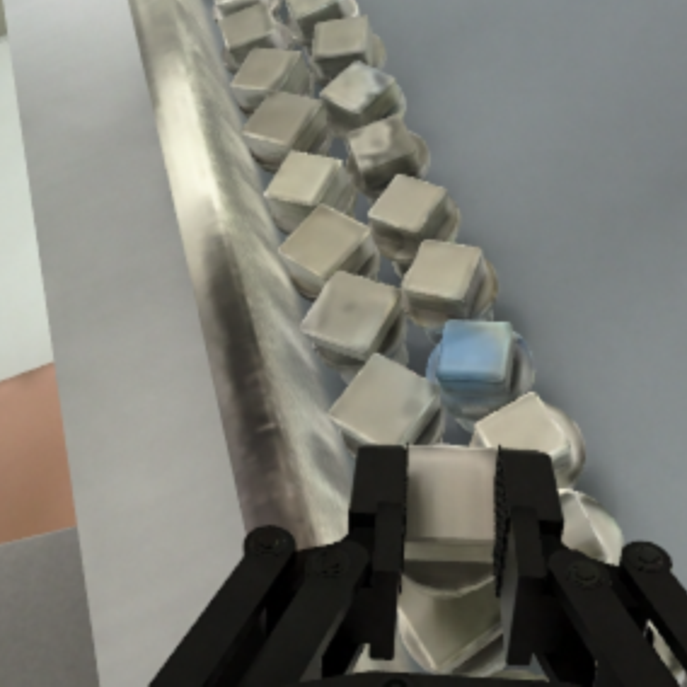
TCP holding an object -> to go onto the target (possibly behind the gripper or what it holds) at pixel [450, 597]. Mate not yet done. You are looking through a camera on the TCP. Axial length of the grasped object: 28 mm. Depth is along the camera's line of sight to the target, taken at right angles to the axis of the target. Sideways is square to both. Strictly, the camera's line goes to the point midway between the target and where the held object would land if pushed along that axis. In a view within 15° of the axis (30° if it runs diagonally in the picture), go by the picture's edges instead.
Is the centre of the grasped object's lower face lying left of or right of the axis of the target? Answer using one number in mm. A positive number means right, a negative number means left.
2.7
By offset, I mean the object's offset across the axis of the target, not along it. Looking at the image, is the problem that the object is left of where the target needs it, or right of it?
It's right of it.
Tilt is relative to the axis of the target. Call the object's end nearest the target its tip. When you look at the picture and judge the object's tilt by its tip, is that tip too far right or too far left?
The tip is too far left.
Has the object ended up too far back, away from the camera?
Yes
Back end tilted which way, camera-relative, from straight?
Toward the camera.
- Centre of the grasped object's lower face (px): [441, 549]
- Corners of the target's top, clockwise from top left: [381, 586], [464, 528], [522, 609], [435, 673]
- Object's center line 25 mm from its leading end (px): [448, 499]
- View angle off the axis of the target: 21°
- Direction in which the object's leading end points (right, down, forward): [-0.01, 0.60, 0.80]
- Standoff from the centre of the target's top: 15.1 mm
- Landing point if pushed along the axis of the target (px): [454, 577]
